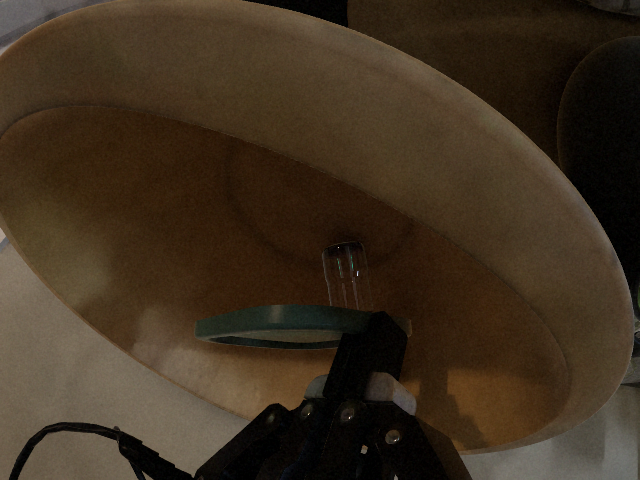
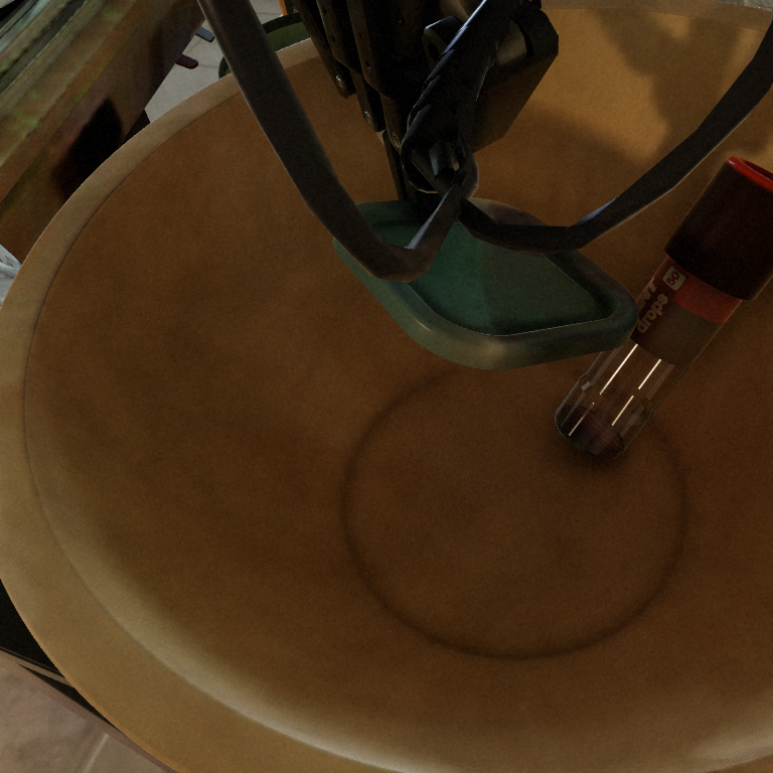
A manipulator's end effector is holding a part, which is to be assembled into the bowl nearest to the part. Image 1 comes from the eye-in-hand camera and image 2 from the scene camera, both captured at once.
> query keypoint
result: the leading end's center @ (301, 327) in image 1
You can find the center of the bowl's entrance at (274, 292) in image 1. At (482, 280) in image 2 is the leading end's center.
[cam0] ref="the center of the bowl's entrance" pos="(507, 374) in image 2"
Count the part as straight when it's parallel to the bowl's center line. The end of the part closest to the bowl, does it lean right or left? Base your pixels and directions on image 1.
It leans left.

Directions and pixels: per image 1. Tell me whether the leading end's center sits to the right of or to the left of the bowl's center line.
Right

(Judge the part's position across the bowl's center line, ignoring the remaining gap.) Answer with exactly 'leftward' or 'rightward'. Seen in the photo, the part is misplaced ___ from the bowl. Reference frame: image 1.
rightward

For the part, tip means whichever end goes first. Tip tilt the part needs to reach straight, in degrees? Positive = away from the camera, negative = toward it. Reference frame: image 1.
+13.5°

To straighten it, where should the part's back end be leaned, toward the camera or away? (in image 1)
It should be leaned toward the camera.

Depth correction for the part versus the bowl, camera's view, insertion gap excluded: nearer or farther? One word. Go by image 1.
farther

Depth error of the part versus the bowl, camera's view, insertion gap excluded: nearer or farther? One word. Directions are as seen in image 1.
nearer
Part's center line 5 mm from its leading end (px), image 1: (301, 337)
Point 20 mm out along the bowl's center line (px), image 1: (261, 321)
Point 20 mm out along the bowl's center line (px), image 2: (505, 336)
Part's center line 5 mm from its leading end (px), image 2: (486, 267)
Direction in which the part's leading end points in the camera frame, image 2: [-0.23, 0.76, 0.60]
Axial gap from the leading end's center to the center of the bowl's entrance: 21 mm
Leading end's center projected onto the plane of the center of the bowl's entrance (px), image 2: (485, 321)
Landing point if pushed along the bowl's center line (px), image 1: (314, 292)

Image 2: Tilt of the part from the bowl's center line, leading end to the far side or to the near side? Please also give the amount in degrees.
14.3° to the near side
